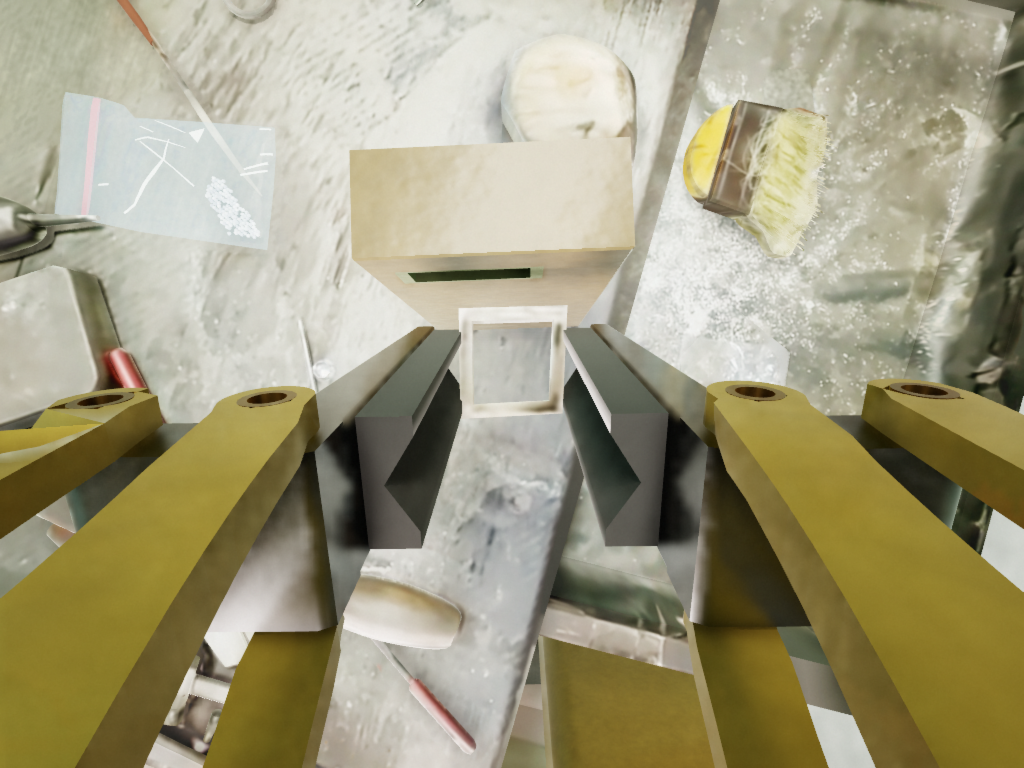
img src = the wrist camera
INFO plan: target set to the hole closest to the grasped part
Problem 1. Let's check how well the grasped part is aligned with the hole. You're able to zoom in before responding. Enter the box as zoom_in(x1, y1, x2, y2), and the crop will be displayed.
zoom_in(370, 140, 710, 480)
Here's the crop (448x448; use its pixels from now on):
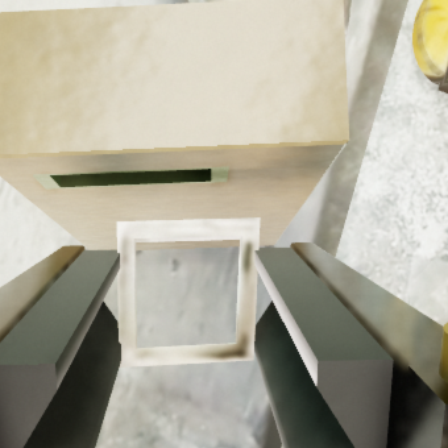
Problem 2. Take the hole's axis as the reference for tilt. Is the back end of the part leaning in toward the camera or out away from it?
away
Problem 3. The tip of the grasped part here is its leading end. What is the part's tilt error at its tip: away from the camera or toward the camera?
The tip is off by 1.8° toward the camera.
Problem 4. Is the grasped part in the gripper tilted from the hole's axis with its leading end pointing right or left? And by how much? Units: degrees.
0.2° right
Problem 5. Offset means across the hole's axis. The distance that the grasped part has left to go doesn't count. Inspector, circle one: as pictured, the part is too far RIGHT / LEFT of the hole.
Right
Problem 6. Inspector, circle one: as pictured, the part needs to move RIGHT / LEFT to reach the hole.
Left
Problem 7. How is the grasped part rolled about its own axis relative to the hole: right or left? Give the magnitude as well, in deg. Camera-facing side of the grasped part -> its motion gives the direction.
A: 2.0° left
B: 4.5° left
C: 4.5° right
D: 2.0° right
D
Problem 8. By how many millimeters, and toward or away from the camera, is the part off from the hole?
3.4 mm toward the camera.
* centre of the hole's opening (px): (133, 178)
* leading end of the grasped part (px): (188, 222)
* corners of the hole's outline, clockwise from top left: (49, 175), (211, 168), (211, 181), (60, 187)
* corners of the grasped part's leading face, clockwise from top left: (116, 221), (260, 217), (256, 222), (119, 226)
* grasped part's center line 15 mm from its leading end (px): (190, 297)
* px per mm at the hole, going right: 4.9
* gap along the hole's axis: 9.9 mm
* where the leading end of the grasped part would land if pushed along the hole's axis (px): (186, 172)
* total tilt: 1.8°
